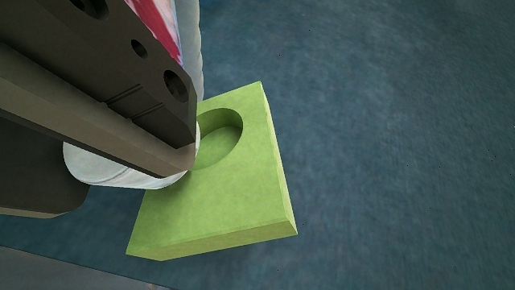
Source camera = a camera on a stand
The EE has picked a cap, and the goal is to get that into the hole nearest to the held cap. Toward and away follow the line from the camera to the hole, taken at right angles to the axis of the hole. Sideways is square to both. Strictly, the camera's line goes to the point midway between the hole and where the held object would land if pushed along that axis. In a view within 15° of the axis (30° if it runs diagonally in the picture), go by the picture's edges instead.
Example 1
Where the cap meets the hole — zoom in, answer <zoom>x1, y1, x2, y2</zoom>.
<zoom>80, 70, 300, 290</zoom>
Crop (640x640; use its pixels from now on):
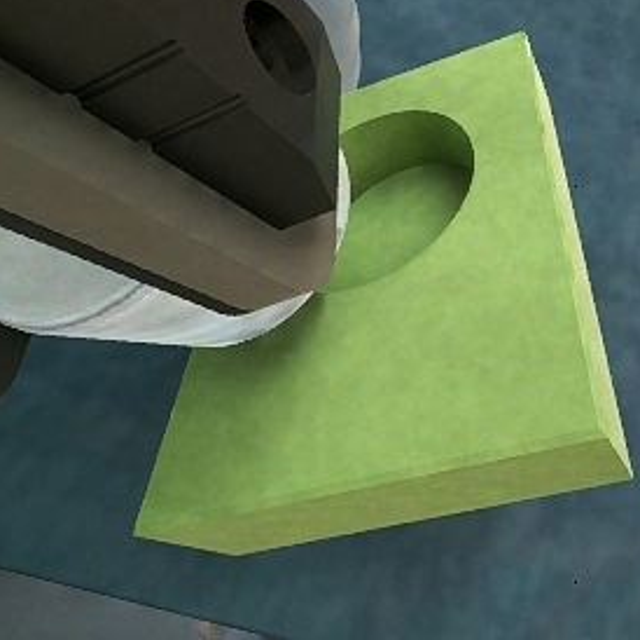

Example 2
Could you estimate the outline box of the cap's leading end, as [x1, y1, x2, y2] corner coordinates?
[140, 104, 354, 346]

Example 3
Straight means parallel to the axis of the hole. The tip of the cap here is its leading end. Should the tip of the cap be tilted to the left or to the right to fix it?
The tip should be tilted to the left.

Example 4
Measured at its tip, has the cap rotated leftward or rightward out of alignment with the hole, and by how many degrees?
Rightward, 12.8°

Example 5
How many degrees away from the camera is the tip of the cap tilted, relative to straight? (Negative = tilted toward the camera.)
17.2°

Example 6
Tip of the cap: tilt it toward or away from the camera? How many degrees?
Toward, 17.2°

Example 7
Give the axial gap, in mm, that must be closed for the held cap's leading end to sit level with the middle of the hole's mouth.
9 mm

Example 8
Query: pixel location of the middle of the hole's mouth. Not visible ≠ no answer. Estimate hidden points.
(366, 190)

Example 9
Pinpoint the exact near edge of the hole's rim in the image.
(430, 245)

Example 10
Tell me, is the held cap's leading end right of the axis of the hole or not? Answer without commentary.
no

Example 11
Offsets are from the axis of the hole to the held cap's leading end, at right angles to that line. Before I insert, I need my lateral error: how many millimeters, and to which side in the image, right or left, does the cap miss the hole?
15 mm, left

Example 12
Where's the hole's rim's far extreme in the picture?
(318, 149)

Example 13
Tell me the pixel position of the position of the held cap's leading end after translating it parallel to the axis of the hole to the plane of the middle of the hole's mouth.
(284, 254)

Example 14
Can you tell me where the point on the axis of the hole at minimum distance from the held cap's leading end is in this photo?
(334, 150)

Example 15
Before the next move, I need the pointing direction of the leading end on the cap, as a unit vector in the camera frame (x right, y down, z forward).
[0.26, 0.28, 0.92]

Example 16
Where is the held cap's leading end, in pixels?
(242, 218)
